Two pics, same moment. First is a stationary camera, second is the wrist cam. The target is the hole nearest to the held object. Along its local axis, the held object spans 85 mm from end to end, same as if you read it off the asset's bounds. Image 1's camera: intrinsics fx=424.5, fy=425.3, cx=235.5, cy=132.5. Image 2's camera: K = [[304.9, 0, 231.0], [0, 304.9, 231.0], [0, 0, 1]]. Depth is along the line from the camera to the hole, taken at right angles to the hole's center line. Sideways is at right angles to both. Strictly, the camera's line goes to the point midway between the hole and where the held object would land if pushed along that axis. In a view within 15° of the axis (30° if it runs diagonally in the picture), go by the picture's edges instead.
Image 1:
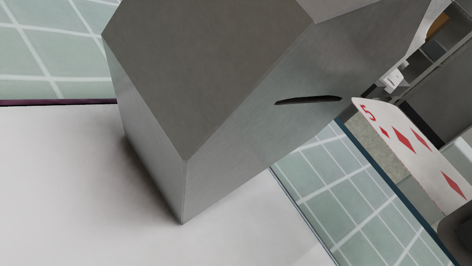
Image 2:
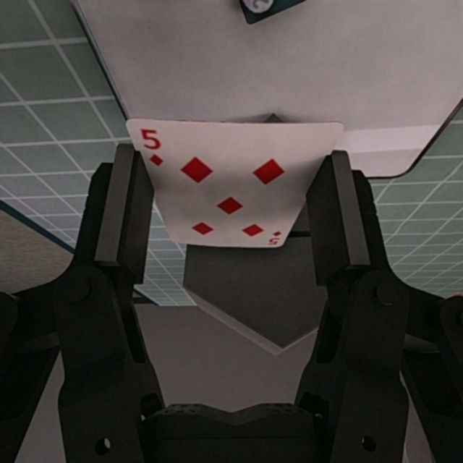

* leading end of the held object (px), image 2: [226, 245]
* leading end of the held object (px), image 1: [377, 101]
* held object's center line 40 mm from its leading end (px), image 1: [446, 180]
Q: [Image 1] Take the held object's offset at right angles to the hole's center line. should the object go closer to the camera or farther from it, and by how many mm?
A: closer to the camera, 23 mm
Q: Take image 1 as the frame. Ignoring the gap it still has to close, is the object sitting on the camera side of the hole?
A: No
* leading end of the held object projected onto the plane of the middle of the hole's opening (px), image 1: [359, 81]
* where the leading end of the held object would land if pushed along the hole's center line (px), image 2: [228, 253]
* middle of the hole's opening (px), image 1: [314, 99]
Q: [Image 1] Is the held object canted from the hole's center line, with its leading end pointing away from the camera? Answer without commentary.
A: yes
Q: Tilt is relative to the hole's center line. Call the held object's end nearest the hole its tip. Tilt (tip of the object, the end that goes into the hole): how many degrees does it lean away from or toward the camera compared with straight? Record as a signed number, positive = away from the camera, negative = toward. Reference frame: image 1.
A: 7°
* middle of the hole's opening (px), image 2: [278, 235]
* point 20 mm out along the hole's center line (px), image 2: [281, 217]
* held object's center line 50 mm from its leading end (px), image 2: [231, 194]
